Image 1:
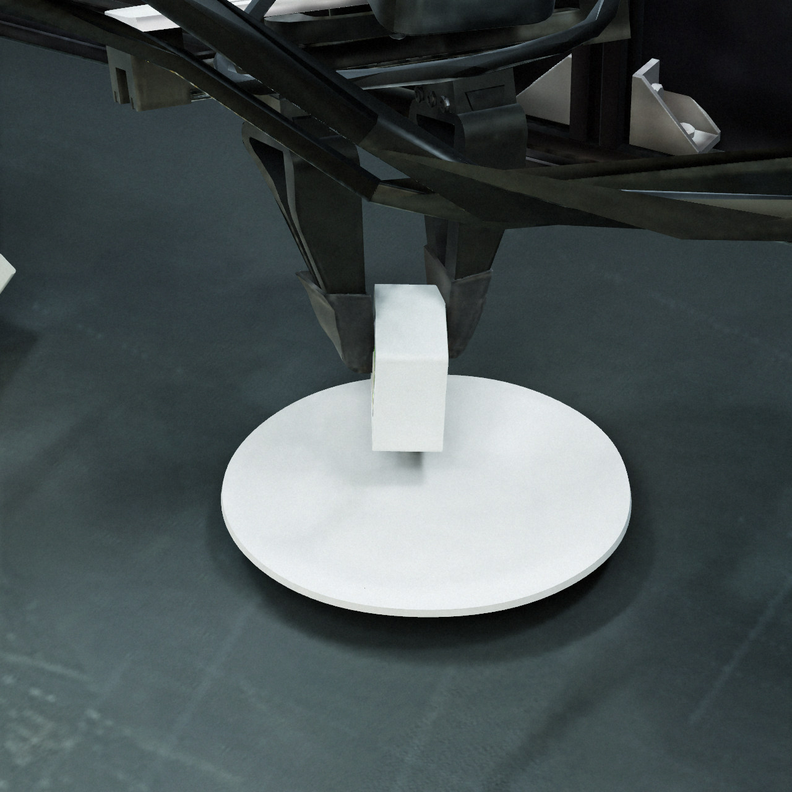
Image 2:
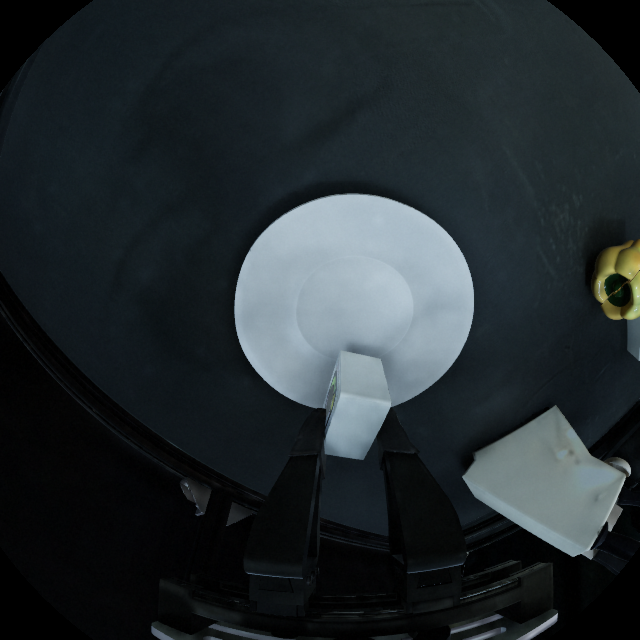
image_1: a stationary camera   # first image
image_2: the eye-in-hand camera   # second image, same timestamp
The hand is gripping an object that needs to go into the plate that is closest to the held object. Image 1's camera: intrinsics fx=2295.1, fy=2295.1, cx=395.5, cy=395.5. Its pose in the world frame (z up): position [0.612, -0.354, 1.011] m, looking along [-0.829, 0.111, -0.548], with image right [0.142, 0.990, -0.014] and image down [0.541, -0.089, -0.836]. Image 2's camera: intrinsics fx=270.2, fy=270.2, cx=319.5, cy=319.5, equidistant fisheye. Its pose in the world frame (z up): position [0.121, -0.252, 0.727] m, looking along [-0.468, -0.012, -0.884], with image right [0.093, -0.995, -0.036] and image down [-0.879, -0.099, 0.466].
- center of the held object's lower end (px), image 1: (405, 415)
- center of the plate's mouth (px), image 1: (427, 484)
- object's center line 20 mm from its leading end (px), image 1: (408, 363)
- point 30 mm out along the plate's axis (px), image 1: (427, 400)
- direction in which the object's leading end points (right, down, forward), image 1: [-0.04, 0.78, 0.62]
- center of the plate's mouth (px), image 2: (357, 325)
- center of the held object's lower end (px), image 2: (350, 382)
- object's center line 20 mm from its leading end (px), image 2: (351, 406)
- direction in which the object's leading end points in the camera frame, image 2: [0.06, -0.38, 0.92]
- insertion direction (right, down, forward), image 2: [0.04, -0.47, 0.88]
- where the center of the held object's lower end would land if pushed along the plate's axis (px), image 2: (350, 378)
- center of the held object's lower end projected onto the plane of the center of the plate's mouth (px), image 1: (406, 423)
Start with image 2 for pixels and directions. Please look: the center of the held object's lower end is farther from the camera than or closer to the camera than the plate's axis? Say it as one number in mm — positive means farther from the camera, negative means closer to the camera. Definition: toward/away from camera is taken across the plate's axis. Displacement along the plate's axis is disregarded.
32
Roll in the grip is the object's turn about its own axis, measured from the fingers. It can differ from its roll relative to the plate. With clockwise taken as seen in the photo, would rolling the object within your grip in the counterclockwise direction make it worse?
No
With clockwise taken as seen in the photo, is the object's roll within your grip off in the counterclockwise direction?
No
